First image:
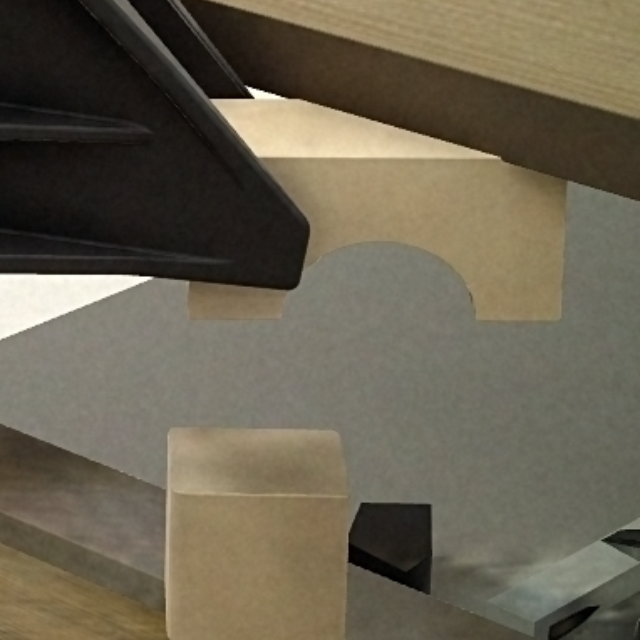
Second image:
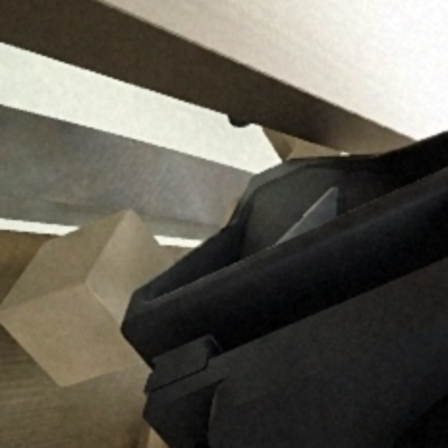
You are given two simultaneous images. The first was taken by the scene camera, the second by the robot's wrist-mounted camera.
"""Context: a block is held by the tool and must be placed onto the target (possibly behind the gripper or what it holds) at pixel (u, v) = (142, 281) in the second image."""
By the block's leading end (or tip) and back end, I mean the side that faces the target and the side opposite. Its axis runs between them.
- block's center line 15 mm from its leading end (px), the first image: [371, 205]
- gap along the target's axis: 33 mm
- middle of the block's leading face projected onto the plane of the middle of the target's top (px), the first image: [361, 468]
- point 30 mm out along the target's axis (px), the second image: [242, 245]

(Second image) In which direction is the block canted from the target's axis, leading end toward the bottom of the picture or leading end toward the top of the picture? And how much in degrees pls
1° up
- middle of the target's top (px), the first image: [257, 459]
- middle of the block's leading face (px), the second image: [274, 207]
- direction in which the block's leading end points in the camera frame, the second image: [-0.88, 0.32, 0.34]
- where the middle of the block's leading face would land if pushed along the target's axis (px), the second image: [170, 246]
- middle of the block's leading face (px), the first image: [368, 288]

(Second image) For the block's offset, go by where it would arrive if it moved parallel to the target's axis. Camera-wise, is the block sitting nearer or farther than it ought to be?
farther

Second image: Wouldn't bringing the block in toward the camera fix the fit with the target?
Yes
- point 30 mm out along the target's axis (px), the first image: [262, 298]

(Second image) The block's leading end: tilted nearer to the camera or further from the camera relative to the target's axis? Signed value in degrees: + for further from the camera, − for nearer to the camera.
0

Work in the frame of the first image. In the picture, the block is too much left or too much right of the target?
Too much right
